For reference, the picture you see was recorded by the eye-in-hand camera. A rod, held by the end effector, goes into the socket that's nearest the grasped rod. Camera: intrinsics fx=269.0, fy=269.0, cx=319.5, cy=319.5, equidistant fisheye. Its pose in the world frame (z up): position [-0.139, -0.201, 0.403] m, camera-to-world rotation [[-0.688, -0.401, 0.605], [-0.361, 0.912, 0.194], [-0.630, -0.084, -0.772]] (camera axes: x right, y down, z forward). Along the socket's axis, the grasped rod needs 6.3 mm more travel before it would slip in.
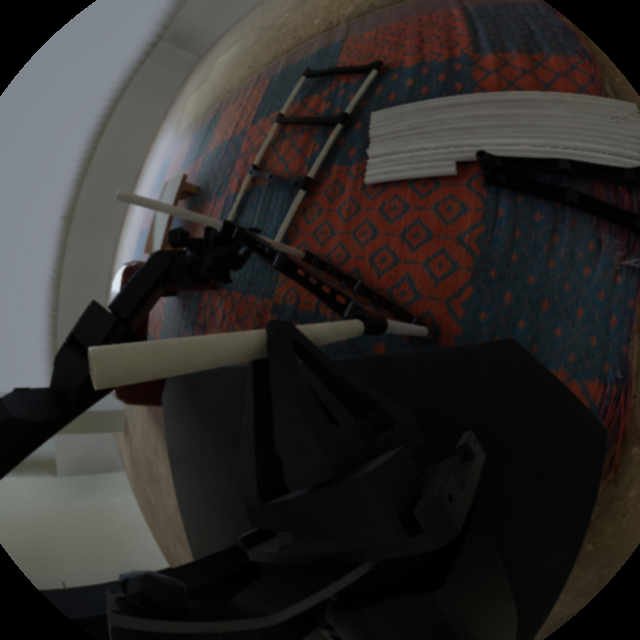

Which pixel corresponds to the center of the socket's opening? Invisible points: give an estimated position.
[358, 322]
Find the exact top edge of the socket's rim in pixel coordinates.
[360, 313]
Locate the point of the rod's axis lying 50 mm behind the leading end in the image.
[321, 334]
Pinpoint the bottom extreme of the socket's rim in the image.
[357, 330]
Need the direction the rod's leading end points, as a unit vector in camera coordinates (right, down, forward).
[0.55, -0.05, 0.83]
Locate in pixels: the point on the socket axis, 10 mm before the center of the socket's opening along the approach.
[352, 321]
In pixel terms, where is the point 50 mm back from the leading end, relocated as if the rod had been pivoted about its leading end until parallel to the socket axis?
[315, 323]
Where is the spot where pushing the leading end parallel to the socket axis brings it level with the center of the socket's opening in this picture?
[360, 328]
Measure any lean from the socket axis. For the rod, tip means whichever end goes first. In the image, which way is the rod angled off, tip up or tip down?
Tip up
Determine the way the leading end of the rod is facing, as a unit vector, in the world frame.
[0.14, -0.08, -0.99]
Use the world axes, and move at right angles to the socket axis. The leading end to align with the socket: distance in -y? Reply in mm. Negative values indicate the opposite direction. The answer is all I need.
4
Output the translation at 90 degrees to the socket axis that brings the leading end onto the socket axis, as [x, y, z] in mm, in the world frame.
[3.7, -3.7, 0.0]
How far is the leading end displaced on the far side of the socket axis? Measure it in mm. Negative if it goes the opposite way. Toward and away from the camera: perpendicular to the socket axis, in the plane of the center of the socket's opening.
-2
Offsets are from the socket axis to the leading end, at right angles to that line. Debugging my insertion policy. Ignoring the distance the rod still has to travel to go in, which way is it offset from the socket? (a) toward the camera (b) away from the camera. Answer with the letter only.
a
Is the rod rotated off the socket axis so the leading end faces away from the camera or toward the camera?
away
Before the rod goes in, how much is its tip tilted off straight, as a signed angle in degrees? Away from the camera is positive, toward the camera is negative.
+6°
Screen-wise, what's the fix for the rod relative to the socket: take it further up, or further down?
Take it further up on the screen.
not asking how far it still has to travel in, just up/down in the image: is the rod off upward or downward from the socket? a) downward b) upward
a
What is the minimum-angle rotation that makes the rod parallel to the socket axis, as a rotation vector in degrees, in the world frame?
[5, 8, 0]
